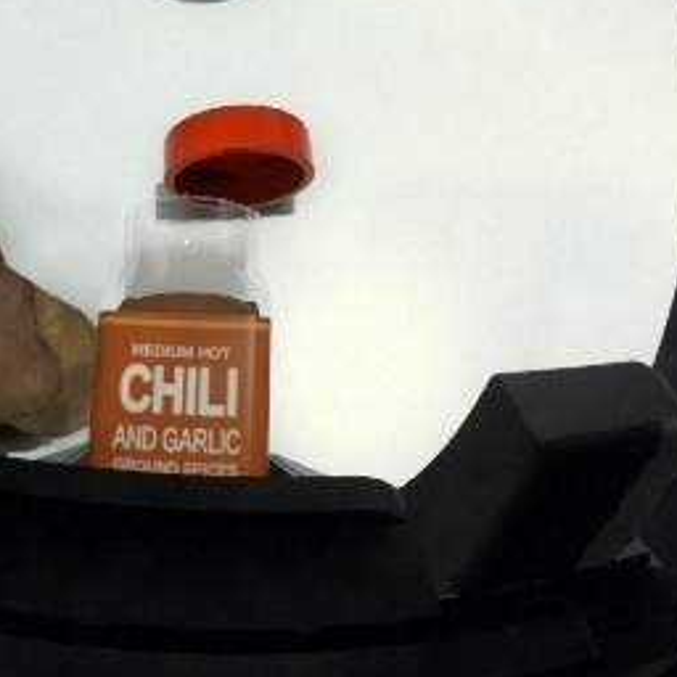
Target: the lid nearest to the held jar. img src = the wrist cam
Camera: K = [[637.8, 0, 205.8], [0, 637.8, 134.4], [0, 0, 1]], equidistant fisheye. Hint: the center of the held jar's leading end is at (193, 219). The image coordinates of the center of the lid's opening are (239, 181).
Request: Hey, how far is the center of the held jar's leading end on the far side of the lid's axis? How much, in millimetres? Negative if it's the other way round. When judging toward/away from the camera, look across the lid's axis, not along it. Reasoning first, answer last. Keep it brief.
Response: Leading end at (193, 219), lid at (239, 181)
Gap along the axis ≈ 11.5 mm
Pushed straight in, it lands at (192, 182)
Its miss has a component of 1.3 px to the near side
Scale that way ≈ 1.37 px/mm
Offset = 1.3 / 1.37 = 0.9 mm
Final answer: -0.9
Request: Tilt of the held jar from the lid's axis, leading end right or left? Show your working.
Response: Leading end at (193, 219)
50 mm back along its center line: (184, 399)
If it were straight, that would be at (200, 399)
The difference has a component of 15.7 px left
At about 3.87 px/mm, that's 15.7 / 3.87 = 4.1 mm
Its back end leans asin(4.1 / 50) = 5° that way, so its leading end points right
Final answer: right
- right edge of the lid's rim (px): (305, 177)
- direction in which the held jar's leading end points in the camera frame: [0.04, -0.89, 0.46]
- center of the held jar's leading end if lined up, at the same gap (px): (241, 218)
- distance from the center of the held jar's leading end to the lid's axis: 13.7 mm
